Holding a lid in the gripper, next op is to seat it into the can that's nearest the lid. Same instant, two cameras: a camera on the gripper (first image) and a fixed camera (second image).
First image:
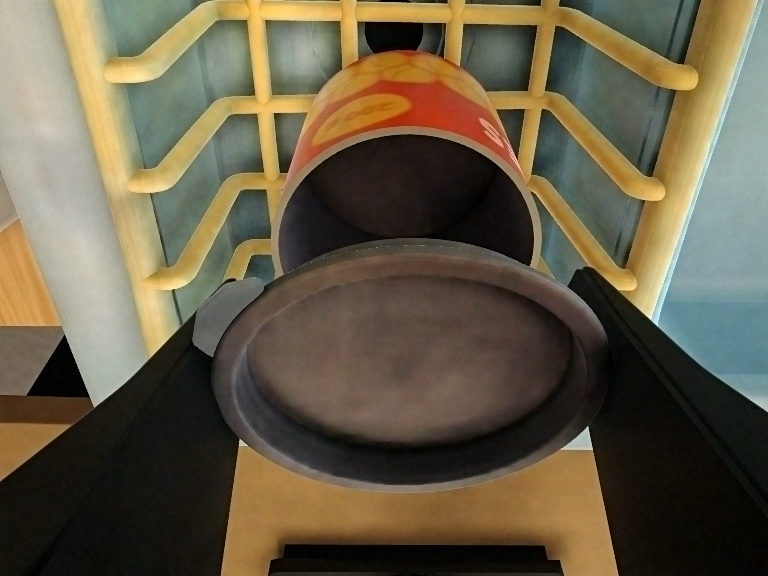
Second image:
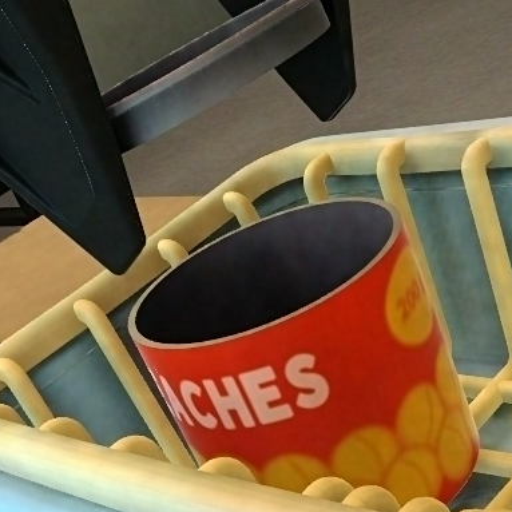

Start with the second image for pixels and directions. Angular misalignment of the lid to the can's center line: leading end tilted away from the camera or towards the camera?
towards
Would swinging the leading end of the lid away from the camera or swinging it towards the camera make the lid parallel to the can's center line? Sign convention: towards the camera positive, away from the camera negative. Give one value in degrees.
-7
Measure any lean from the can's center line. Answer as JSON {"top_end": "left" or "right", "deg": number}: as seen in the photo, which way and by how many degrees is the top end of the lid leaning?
{"top_end": "left", "deg": 5}
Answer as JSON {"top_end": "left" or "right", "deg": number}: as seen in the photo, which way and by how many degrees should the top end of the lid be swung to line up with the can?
{"top_end": "right", "deg": 5}
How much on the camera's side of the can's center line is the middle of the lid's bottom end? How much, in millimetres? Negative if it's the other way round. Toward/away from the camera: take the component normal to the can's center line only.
1.9
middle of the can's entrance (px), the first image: (405, 253)
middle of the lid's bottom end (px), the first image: (408, 360)
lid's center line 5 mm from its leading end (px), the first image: (409, 383)
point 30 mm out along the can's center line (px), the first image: (410, 338)
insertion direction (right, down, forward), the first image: [0.00, -0.59, 0.81]
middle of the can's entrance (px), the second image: (262, 269)
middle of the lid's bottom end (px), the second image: (199, 96)
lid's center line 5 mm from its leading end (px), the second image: (186, 74)
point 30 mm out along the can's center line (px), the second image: (206, 141)
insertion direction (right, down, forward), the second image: [0.39, 0.84, 0.38]
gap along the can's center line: 39.3 mm
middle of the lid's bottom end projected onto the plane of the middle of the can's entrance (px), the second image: (273, 268)
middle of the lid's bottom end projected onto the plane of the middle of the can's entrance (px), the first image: (403, 242)
